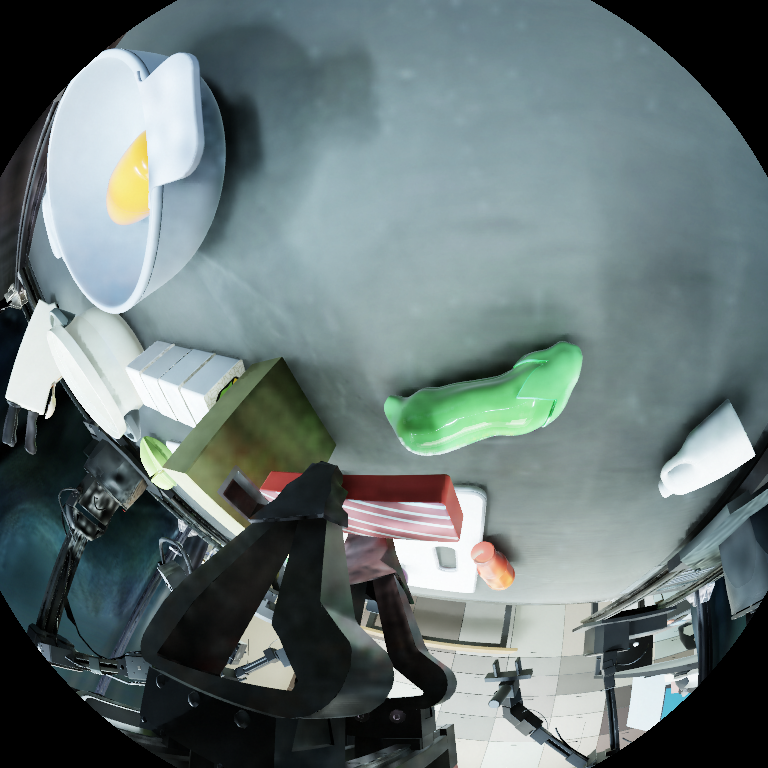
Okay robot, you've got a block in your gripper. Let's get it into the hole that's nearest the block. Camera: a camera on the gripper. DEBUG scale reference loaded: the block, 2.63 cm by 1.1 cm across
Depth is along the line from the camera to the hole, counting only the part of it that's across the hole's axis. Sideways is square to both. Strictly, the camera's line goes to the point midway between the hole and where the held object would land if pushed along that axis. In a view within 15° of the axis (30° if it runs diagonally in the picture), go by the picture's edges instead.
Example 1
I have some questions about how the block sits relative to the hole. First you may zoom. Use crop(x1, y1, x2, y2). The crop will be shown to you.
crop(230, 370, 550, 690)
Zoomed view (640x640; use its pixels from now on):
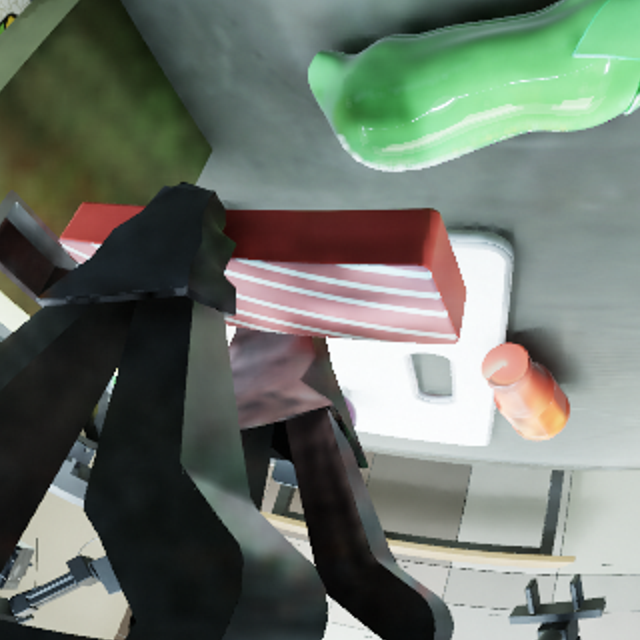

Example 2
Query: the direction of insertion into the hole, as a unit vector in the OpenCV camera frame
[-0.90, 0.12, 0.42]

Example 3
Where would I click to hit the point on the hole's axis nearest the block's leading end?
x=86, y=272

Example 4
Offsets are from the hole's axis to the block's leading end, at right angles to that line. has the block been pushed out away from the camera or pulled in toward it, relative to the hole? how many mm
pushed out away from the camera, 4 mm

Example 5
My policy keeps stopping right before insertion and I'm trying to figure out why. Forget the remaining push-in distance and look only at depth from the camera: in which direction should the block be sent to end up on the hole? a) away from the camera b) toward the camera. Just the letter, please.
b

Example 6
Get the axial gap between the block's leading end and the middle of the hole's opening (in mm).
16

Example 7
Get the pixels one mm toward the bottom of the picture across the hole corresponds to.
4.2

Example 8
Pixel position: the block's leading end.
x=102, y=256

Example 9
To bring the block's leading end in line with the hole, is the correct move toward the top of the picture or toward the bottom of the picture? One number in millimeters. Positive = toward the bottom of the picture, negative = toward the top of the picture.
4

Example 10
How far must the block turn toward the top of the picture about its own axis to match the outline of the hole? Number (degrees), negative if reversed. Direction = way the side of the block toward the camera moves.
-1.7

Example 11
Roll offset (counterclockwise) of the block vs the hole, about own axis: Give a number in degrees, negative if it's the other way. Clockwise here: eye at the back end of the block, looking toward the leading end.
-1.7

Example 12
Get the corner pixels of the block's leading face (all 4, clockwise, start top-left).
x=80, y=199, x=143, y=270, x=123, y=308, x=55, y=239

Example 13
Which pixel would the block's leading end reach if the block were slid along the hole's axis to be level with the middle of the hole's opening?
x=55, y=248

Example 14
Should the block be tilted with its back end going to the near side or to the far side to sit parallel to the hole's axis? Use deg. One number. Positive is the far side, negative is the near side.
1.2

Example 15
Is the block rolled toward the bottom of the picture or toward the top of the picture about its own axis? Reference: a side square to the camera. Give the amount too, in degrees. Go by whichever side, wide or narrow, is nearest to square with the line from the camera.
30.9° up

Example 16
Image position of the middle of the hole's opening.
x=39, y=262

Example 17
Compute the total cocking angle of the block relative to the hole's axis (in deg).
1.4
